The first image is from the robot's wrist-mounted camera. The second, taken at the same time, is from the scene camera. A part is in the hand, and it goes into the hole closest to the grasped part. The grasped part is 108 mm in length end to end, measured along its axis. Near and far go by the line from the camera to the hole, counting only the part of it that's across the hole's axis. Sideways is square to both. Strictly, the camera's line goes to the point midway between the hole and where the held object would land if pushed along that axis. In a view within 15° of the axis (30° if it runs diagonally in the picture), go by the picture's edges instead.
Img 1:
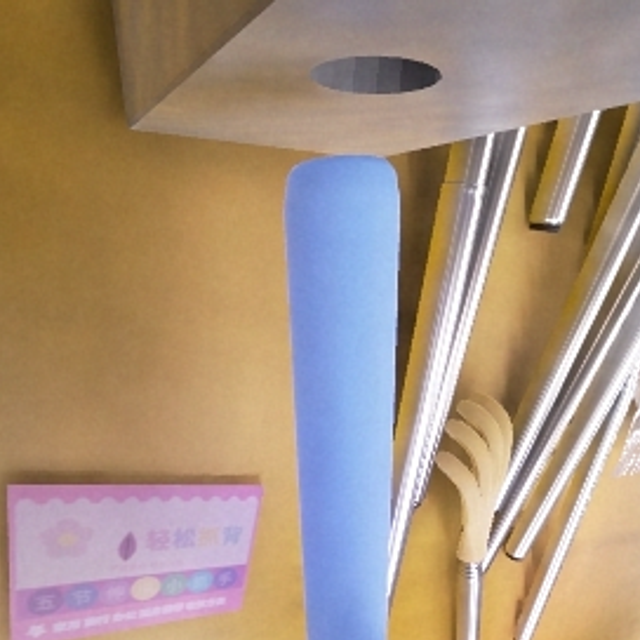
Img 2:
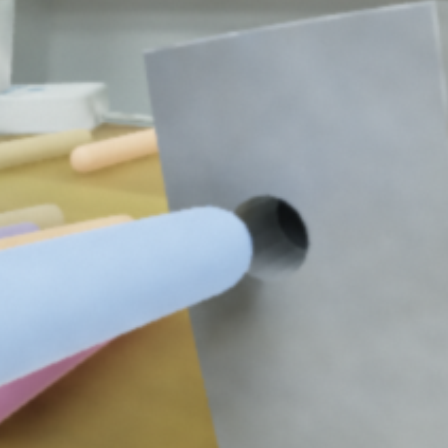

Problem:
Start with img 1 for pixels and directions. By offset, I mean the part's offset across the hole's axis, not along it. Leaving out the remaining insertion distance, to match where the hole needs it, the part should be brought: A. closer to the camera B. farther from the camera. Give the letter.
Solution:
B

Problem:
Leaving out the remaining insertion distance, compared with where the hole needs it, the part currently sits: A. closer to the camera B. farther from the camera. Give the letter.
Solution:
A

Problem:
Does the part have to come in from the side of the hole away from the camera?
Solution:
No

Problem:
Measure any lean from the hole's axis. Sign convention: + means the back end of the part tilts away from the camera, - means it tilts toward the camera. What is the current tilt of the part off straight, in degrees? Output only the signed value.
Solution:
-4.2

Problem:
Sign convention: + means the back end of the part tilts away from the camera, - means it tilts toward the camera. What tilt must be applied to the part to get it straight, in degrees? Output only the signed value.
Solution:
+4.2

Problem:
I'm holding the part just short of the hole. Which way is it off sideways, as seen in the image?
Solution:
Left.

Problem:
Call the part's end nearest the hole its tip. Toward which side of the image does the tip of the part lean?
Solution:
Left
